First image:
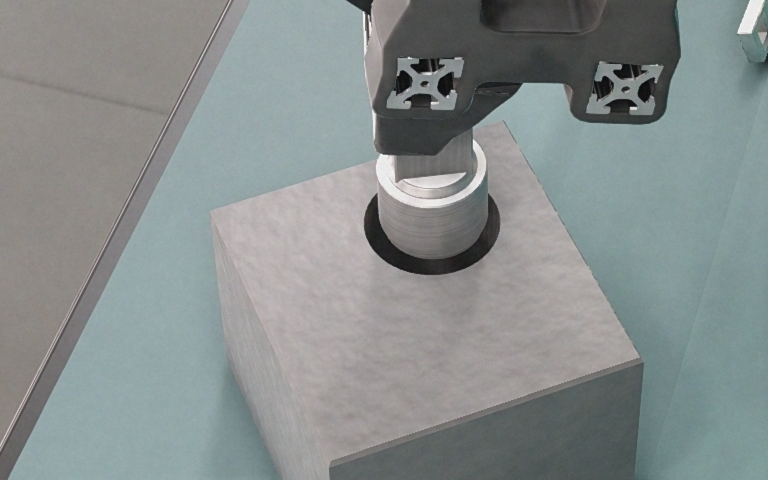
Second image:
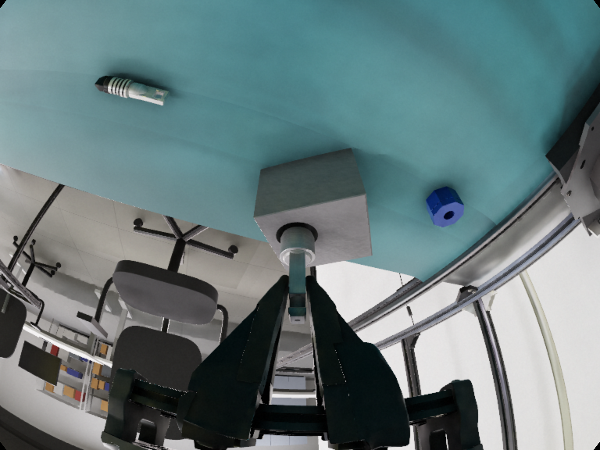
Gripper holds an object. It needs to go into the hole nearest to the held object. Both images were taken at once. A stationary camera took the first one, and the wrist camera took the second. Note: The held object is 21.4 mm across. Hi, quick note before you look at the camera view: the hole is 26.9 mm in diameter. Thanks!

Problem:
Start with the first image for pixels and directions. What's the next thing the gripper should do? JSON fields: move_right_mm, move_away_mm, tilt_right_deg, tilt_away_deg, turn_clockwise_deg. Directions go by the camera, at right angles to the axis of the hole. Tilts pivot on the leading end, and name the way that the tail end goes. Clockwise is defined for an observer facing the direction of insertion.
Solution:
{"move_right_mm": -0.4, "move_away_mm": 0.3, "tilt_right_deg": 1, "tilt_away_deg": -1, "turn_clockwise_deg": 0}
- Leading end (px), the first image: [433, 222]
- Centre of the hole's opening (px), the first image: [432, 222]
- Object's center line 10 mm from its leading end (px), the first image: [432, 188]
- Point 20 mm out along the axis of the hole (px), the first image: [430, 154]
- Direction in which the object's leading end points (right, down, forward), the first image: [0.04, 0.65, 0.76]
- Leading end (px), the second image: [297, 236]
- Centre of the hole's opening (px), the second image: [297, 236]
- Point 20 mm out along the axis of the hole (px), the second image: [297, 262]
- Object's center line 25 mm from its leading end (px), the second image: [297, 269]
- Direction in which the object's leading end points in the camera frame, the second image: [-0.01, -0.76, 0.65]
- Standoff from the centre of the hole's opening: 0.3 mm
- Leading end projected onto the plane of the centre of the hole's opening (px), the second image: [297, 235]
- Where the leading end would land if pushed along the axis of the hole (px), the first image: [433, 223]
